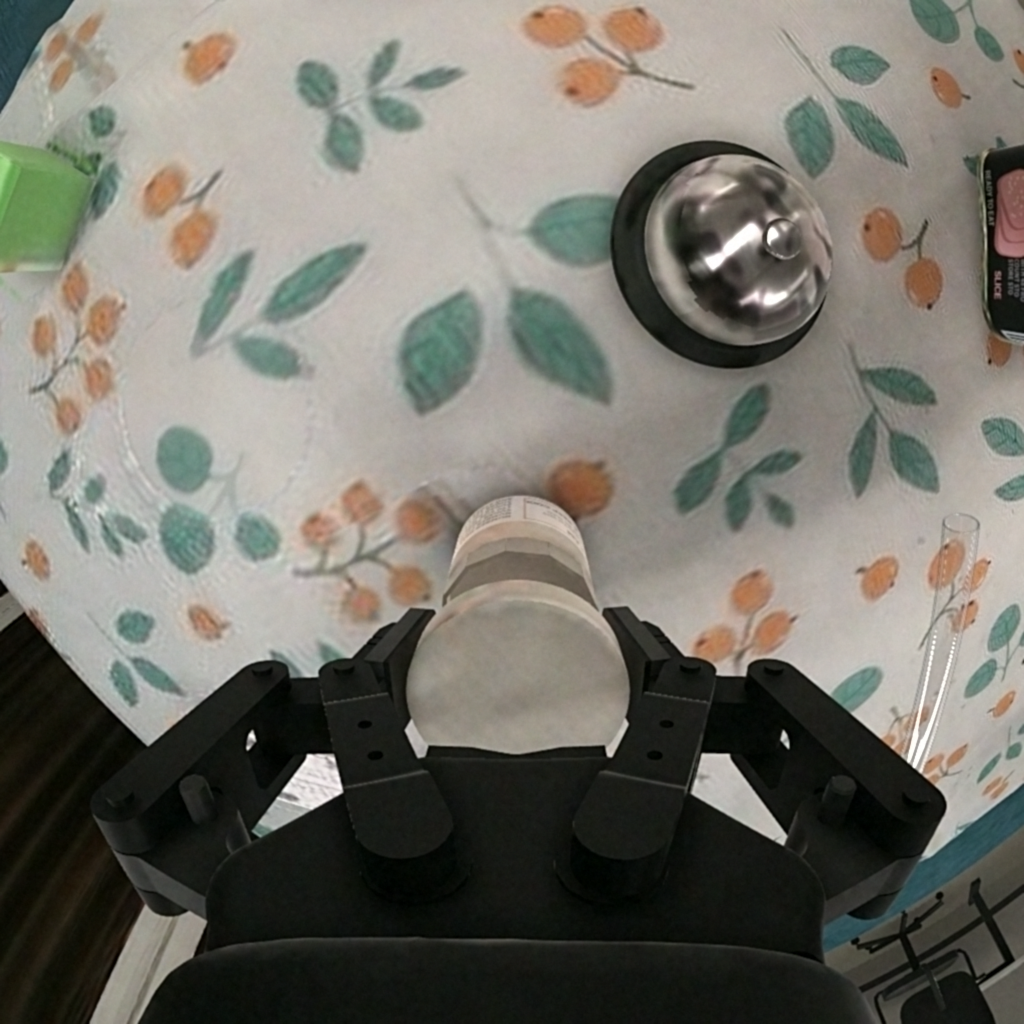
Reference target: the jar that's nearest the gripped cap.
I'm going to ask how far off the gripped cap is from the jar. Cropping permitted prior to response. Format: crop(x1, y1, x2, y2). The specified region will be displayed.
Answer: crop(310, 430, 700, 820)
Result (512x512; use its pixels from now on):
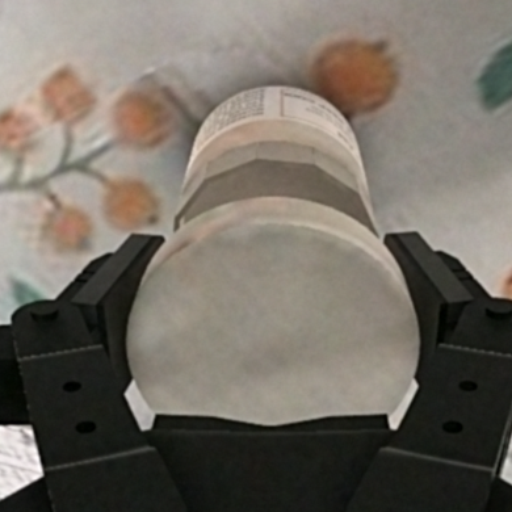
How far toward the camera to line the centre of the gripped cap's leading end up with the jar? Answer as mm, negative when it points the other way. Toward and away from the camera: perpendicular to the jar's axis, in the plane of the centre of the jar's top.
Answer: -0.2
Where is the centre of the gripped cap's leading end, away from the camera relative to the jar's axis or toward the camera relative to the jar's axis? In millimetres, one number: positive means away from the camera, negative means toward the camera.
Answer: -0.2
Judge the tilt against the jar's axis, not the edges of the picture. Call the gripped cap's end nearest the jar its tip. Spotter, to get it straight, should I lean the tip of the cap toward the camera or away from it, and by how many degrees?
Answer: Toward the camera, 9°
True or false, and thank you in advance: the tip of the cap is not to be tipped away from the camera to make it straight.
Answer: True
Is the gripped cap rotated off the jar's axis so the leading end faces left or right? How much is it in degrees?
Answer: 0°
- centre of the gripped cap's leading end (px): (273, 325)
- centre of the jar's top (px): (274, 252)
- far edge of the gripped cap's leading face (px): (271, 431)
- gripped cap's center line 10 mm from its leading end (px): (272, 351)
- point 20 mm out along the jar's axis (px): (273, 304)
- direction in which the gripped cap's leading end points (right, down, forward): [0.02, -0.21, 0.98]
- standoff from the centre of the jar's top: 27.1 mm
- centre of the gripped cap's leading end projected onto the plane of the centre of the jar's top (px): (274, 251)
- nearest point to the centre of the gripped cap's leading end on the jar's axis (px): (272, 325)
